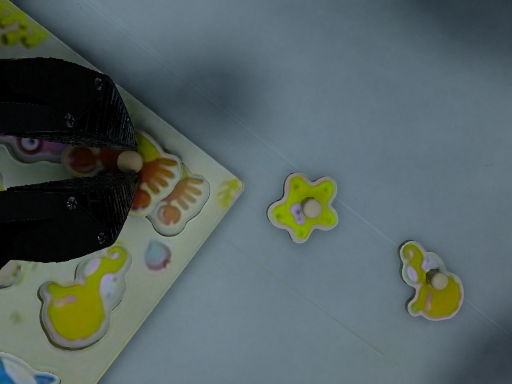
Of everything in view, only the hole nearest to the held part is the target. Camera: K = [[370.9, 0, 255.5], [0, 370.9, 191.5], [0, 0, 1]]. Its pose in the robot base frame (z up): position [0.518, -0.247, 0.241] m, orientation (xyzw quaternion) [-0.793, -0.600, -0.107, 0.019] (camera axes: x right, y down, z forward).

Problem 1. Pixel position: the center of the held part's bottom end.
[124, 163]

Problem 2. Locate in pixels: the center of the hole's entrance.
[156, 187]

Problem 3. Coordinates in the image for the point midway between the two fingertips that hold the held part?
[129, 162]

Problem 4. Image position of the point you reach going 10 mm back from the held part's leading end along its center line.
[125, 164]

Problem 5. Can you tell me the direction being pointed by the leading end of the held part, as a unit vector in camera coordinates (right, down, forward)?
[-0.37, -0.09, 0.93]

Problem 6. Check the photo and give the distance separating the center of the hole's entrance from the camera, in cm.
23.6 cm

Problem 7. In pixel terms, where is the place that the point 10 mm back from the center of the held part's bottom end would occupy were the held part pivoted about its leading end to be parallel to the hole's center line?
[122, 164]

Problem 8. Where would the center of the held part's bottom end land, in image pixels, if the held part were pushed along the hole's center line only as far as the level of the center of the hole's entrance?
[128, 163]

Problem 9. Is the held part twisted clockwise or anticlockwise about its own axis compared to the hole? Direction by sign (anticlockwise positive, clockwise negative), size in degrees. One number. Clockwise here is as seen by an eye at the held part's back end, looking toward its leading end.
-1

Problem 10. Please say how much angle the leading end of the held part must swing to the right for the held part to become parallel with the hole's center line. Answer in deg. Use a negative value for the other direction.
11

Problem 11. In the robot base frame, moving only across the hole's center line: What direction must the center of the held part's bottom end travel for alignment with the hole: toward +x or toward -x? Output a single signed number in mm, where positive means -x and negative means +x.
-18.6

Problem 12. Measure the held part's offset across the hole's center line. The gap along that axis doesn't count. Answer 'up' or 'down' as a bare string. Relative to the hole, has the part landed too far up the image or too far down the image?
up

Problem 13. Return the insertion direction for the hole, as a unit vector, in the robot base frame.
[0.00, 0.00, -1.00]

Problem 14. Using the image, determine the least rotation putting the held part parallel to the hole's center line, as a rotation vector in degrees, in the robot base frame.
[10, -3, 0]
